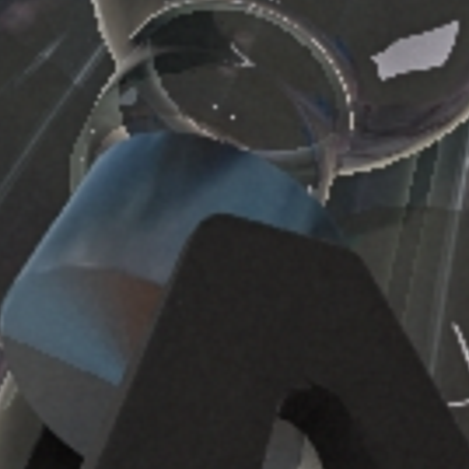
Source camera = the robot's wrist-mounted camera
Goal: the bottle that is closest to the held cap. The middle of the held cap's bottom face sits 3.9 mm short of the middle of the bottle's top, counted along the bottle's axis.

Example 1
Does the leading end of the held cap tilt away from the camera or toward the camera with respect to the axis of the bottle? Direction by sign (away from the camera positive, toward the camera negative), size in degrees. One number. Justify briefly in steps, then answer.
Leading end at (216, 249)
10 mm back along its center line: (173, 331)
If it were straight, that would be at (184, 324)
The difference has a component of 12.0 px away from the camera
At about 8.27 px/mm, that's 12.0 / 8.27 = 1.5 mm
Its rear end leans asin(1.5 / 10) = 9° that way, so its leading end points toward the camera
Answer: -9
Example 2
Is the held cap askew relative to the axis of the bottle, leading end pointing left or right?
right
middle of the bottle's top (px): (185, 203)
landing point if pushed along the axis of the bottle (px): (227, 223)
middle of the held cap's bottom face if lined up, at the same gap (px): (172, 229)
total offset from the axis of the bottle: 4.5 mm
